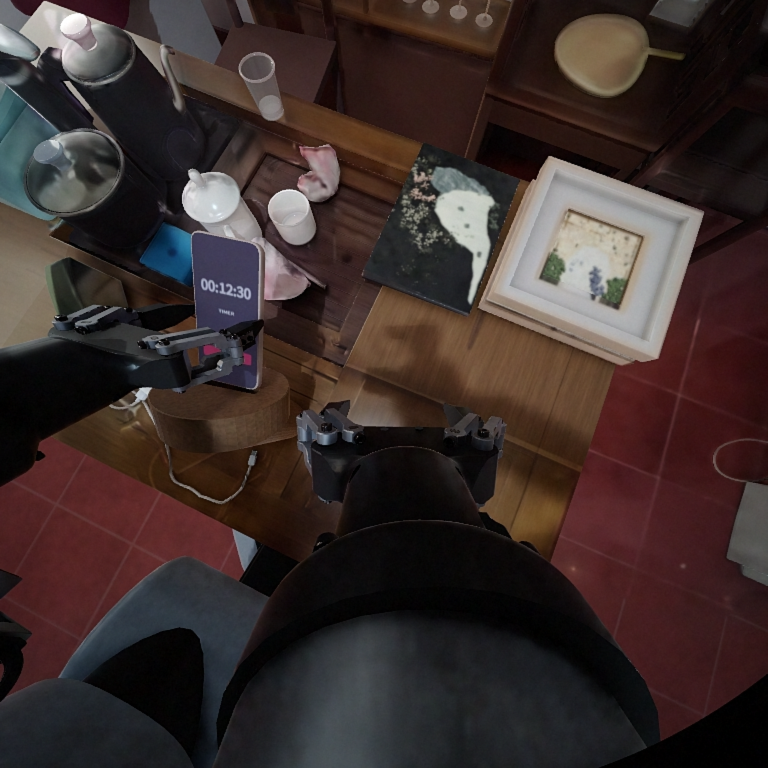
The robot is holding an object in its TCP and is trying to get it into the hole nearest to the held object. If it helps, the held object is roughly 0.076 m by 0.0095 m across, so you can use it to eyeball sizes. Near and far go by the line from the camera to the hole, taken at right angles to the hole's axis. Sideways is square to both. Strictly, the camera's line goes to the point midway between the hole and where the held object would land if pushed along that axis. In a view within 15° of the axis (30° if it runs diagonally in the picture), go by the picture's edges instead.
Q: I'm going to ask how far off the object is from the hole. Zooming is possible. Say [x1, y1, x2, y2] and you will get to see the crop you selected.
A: [130, 150, 400, 420]
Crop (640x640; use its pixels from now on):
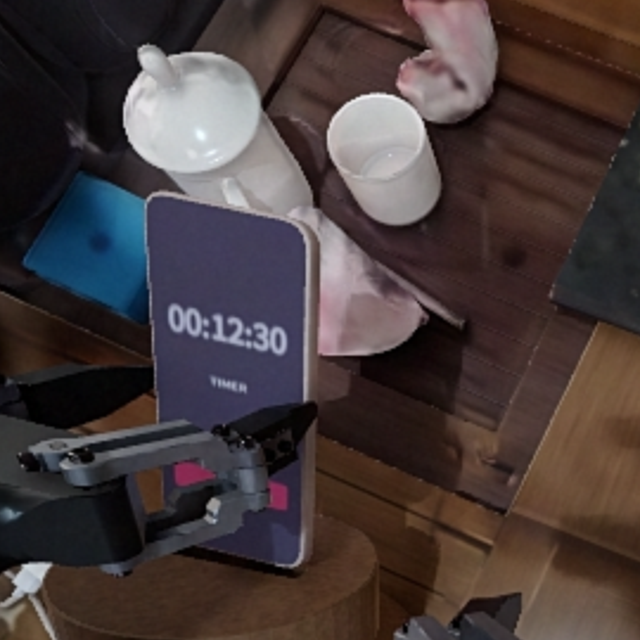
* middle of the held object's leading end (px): (239, 554)
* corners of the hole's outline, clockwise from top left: (149, 548), (168, 539), (310, 569), (296, 579)
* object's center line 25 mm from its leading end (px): (238, 508)
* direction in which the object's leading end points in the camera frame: [-0.20, 0.92, 0.34]
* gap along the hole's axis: 3.8 mm
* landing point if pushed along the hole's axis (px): (240, 560)
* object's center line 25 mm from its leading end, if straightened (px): (234, 509)
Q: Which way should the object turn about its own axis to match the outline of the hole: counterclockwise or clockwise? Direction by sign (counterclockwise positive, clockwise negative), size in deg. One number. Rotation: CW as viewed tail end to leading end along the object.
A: 1
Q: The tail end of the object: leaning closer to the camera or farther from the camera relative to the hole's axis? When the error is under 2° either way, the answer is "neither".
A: farther
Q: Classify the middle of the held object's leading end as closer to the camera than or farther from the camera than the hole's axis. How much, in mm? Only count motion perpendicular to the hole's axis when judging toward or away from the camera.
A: Unclear from this view: somewhere between 10.0 mm closer and 2.0 mm farther. I'd look again from closer, or from another side.
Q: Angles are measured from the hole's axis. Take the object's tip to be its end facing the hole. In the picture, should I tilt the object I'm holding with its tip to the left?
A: No
